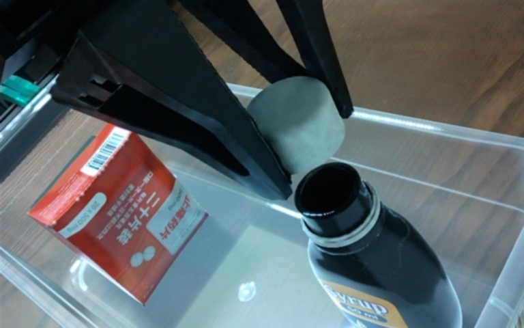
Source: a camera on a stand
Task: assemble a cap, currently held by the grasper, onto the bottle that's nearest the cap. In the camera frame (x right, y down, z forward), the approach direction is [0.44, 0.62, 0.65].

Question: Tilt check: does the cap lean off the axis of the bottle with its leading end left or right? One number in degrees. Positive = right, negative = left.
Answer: -4
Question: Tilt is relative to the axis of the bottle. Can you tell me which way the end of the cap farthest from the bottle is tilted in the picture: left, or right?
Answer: Right
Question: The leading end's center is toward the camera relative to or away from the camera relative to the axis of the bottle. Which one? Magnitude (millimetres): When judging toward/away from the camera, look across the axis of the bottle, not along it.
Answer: Away, 4.3 mm
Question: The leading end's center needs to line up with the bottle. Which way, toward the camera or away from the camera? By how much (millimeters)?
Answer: Toward, 4.3 mm
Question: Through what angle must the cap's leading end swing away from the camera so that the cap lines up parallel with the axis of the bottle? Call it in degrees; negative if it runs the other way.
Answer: 1
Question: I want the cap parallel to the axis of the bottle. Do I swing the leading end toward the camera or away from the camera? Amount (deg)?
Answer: Away, 1 degree
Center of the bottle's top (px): (326, 188)
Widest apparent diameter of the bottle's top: 72 px
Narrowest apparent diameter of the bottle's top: 51 px
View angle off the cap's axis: 51 degrees
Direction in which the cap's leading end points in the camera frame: [0.39, 0.67, 0.63]
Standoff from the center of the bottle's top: 20.6 mm
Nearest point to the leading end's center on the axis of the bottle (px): (302, 150)
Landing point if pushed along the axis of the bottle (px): (324, 179)
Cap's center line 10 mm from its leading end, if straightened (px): (288, 120)
